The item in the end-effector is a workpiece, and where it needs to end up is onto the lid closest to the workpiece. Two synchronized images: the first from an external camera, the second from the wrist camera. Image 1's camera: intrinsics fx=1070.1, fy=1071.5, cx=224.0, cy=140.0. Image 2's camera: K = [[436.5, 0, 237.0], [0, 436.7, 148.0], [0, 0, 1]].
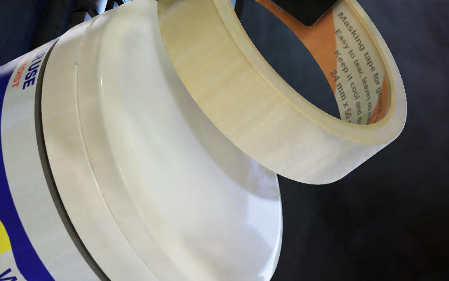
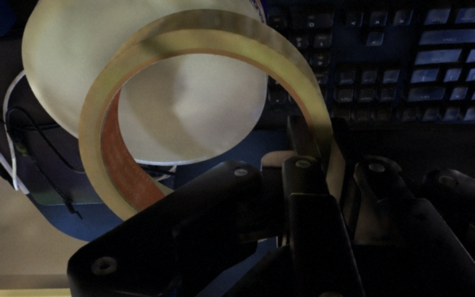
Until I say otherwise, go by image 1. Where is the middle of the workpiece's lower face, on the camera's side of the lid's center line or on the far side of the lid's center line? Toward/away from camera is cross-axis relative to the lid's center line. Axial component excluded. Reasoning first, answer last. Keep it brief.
Image 1: leading end at (261, 71), lid at (211, 137)
Image 2: leading end at (211, 123), lid at (145, 94)
Let g be the gap along the axis, d the offset away from image 1's camera, and s the offset downward in image 1
s ≈ -14.0 mm
In image 1 it looks 25.2 mm out along the axis: 0.89 g + 0.45 d + 0.01 s = 25.2
In image 2 it looks 28.8 mm across the axis (right is positive): 0.98 d - 0.18 s = 28.8
Solving: g = 14.9 mm, d = 26.8 mm
Answer: Far side
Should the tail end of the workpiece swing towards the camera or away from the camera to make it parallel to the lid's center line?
Away
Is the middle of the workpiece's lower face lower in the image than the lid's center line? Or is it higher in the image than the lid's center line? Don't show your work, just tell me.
Higher
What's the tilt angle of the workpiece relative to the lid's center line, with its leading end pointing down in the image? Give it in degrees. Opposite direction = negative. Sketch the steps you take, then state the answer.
Leading end at (261, 71)
20 mm back along its center line: (300, 38)
If it were straight, that would be at (310, 50)
The difference has a component of 14.9 px up in the image
At about 2.92 px/mm, that's 14.9 / 2.92 = 5.1 mm
Its tail end leans asin(5.1 / 20) = 15° that way, so its leading end points down in the image
Answer: 15
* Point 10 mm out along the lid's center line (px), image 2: (140, 110)
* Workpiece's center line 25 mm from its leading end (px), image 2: (205, 155)
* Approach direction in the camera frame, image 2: [0.05, -0.74, 0.67]
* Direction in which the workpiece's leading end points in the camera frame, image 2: [0.03, -0.52, 0.86]
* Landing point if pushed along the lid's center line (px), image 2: (214, 99)
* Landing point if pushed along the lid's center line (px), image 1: (226, 87)
